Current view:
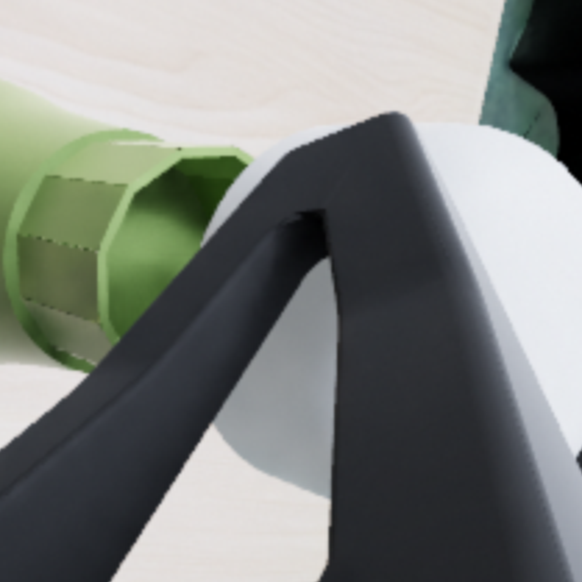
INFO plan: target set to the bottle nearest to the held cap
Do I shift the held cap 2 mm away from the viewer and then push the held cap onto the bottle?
Yes. It's already straight, so go ahead.
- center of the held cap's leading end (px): (335, 304)
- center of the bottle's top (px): (210, 272)
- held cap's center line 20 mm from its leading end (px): (463, 330)
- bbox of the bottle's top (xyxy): [97, 145, 306, 400]
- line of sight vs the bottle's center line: 36°
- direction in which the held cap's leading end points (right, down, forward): [-0.67, -0.11, 0.73]
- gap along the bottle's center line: 30 mm
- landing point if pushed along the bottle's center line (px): (196, 272)
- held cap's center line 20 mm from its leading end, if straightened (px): (462, 334)
